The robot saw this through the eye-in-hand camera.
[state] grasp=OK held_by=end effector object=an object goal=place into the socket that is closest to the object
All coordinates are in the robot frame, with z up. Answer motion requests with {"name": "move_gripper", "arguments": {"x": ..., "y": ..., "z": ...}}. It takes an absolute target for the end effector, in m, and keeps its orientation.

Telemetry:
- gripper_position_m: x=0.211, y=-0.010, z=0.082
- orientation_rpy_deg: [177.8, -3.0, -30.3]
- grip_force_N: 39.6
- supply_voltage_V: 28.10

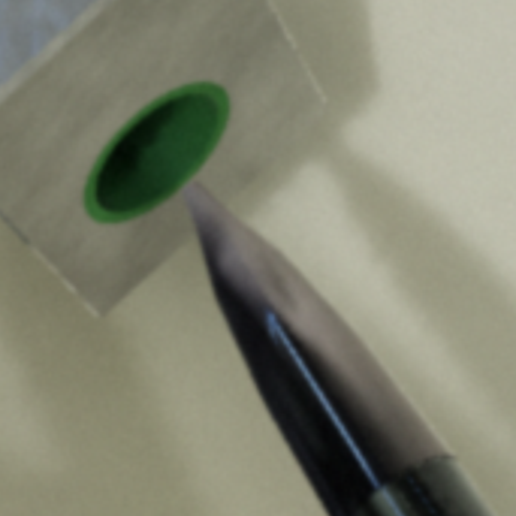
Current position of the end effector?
x=0.211, y=-0.010, z=0.082
